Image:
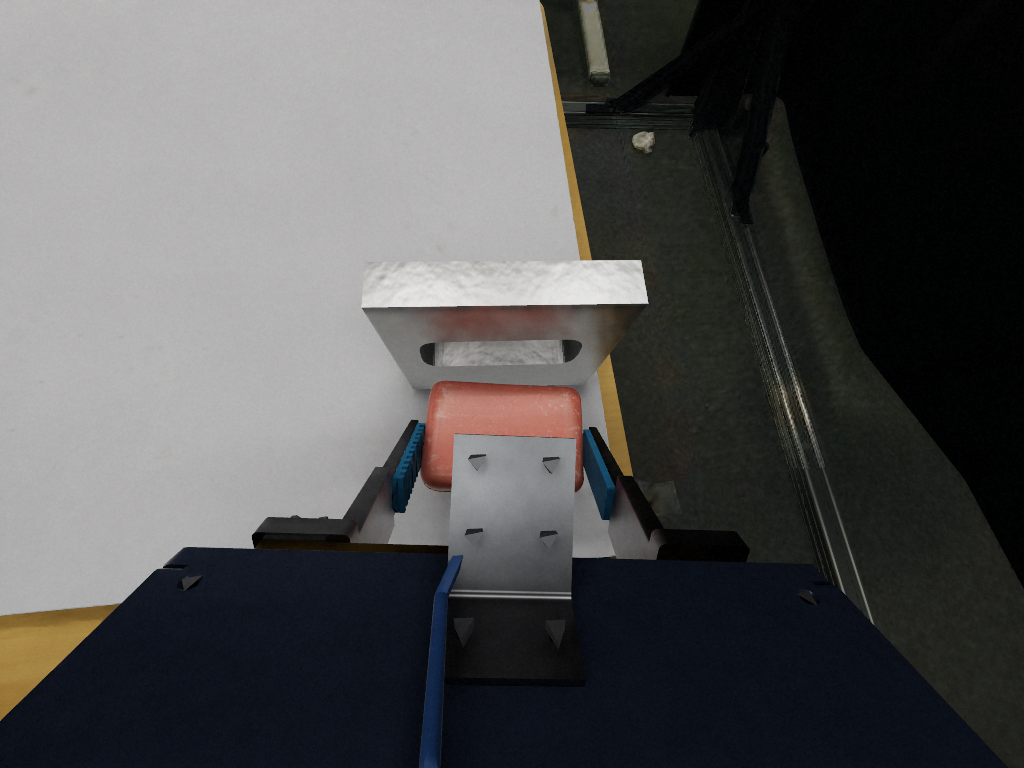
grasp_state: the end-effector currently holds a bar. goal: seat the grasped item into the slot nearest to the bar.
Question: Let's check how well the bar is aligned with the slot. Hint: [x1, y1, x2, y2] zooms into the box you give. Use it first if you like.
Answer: [350, 270, 640, 560]
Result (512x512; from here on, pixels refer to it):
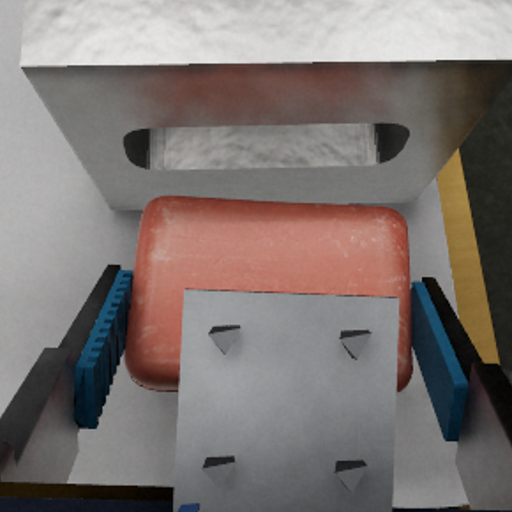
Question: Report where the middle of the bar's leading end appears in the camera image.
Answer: [274, 208]
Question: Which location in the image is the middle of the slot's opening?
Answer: [266, 148]
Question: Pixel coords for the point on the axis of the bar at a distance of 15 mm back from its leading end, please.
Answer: [272, 256]
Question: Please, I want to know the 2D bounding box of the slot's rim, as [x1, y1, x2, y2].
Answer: [123, 123, 409, 170]
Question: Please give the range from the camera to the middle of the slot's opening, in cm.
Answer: 20.6 cm
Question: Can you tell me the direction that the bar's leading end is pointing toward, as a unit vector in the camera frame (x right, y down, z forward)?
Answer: [0.03, -0.92, 0.38]
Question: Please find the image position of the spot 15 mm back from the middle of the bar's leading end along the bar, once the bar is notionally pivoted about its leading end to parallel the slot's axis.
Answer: [276, 257]
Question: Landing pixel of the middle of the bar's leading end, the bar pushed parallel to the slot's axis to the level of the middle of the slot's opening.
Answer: [272, 163]
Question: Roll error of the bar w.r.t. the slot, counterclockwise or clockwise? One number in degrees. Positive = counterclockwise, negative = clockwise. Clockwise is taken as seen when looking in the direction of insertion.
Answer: 0.5
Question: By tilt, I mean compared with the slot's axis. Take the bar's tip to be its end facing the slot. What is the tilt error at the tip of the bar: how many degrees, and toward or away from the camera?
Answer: 4.7° away from the camera
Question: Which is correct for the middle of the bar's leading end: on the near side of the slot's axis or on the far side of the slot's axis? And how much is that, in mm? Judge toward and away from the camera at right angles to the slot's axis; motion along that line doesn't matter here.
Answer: far side, 12 mm
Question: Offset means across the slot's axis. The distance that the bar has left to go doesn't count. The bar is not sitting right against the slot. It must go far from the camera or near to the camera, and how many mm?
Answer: Near to the camera, by 12 mm.
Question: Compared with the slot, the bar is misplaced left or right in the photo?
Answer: Right
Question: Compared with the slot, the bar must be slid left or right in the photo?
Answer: Left
